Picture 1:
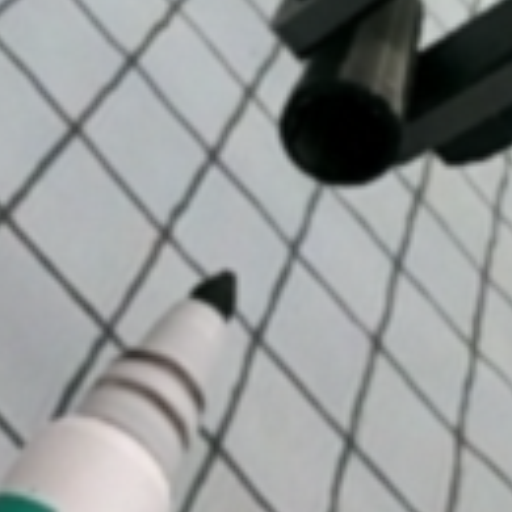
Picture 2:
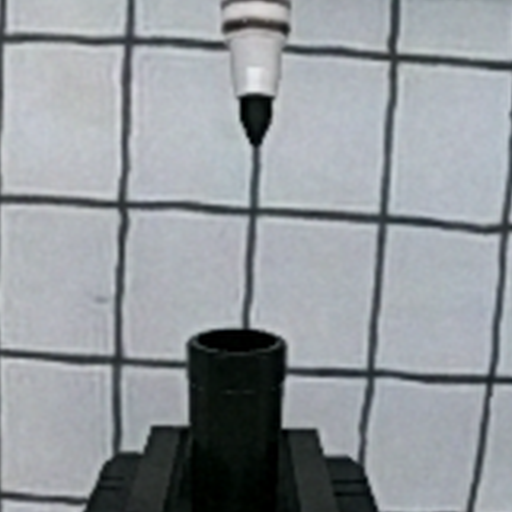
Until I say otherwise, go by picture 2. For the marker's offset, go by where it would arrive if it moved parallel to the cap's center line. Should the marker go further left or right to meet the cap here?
left

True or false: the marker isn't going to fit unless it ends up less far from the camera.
True

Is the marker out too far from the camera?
Yes

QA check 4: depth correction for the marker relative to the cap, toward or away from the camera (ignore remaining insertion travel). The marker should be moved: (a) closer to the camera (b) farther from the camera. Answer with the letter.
a

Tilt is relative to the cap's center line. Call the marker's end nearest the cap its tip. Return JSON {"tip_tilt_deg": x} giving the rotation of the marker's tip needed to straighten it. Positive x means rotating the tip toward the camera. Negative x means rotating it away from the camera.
{"tip_tilt_deg": -16}

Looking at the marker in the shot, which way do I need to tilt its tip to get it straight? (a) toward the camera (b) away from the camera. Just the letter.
b

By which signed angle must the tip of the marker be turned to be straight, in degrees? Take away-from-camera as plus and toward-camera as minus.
+16°
